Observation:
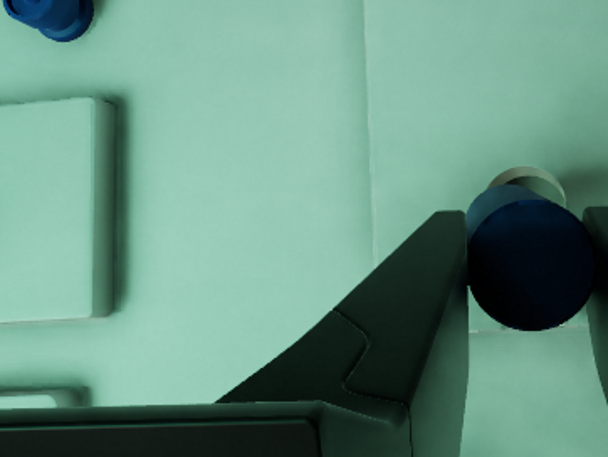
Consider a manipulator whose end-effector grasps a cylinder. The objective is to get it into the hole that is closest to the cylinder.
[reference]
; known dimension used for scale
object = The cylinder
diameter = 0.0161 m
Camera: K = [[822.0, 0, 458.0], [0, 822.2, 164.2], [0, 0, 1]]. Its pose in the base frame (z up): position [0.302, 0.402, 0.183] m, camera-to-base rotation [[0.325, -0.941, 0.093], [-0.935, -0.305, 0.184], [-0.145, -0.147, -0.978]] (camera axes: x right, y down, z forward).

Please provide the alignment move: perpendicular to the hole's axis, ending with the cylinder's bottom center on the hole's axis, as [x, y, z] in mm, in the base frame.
[5.4, -0.3, 0.0]
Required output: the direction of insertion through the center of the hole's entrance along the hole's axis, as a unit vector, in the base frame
[0.00, 0.00, -1.00]
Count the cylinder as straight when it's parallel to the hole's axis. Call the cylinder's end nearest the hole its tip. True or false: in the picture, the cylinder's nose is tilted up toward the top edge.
True
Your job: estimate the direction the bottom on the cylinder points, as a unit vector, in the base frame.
[0.11, 0.19, -0.98]
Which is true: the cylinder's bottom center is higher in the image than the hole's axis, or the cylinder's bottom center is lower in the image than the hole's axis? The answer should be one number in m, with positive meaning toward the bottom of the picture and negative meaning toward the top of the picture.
0.0050
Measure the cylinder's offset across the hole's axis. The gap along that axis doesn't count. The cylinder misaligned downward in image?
Yes
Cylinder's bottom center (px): (507, 228)
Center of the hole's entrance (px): (524, 208)
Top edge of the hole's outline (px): (523, 166)
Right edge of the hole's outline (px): (567, 207)
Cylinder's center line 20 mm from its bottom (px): (515, 240)
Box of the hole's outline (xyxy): [482, 166, 566, 250]
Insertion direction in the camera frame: [0.14, 0.15, 0.98]
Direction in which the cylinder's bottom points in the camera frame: [0.00, -0.02, 1.00]
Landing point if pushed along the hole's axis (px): (514, 233)
